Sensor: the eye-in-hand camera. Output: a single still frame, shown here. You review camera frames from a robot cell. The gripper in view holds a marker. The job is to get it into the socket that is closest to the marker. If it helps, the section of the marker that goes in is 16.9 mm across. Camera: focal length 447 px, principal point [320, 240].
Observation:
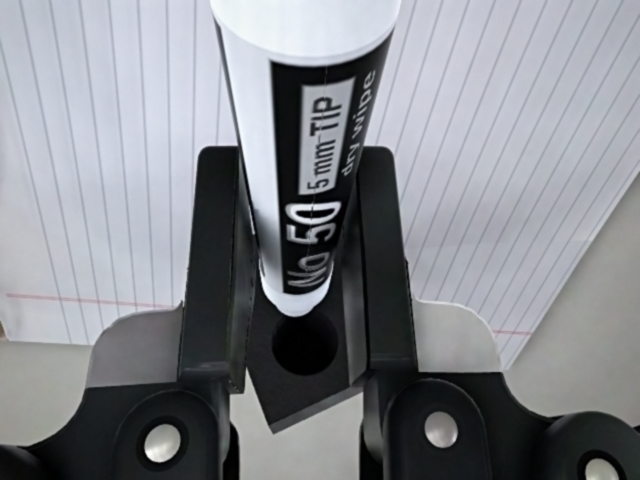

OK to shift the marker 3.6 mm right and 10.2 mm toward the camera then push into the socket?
Yes. It's already straight, so go ahead.
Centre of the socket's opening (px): [304, 340]
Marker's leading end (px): [295, 295]
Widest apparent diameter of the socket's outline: 67 px
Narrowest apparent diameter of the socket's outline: 67 px
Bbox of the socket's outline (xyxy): [271, 308, 338, 375]
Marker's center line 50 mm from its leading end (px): [298, 201]
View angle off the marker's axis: 19°
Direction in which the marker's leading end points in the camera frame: [-0.06, 0.44, 0.90]

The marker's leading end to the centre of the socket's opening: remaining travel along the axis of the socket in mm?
Can't tell exactly when looking along the axis: roughly 0 to 11 mm. A side view would settle it.
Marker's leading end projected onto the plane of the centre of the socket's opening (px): [294, 305]
